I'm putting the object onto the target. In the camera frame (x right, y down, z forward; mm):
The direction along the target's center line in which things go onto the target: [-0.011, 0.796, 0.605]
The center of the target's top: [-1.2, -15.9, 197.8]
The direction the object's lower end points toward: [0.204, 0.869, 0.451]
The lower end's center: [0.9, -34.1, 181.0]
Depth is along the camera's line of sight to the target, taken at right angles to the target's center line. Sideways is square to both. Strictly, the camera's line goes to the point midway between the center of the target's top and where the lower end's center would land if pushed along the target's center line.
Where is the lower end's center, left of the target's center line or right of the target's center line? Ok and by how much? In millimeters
right, 1.8 mm
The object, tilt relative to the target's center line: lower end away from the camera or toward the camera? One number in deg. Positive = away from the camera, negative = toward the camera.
-9.8
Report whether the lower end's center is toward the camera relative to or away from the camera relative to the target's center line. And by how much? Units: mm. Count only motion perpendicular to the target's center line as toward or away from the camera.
toward, 2.3 mm
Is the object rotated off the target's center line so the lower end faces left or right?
right
